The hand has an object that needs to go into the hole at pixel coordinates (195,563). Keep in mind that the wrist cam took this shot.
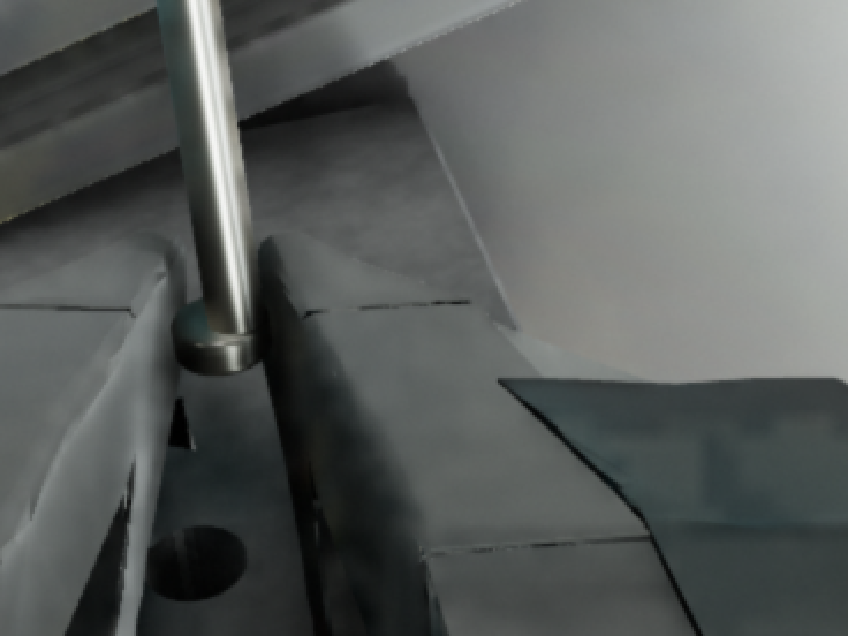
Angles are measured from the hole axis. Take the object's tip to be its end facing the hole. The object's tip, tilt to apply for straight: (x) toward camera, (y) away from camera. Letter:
y

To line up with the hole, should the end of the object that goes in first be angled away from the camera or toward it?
away

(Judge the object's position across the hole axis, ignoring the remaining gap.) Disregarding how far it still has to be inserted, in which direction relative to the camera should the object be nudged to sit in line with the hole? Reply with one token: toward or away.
toward

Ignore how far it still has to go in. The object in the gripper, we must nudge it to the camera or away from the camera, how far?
To the camera, 4.8 mm.

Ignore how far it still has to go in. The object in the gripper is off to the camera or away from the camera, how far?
Away from the camera, 4.8 mm.

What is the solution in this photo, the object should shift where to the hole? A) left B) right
A

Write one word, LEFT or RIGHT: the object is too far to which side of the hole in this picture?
RIGHT

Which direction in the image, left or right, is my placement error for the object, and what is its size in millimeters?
Right, 4.4 mm
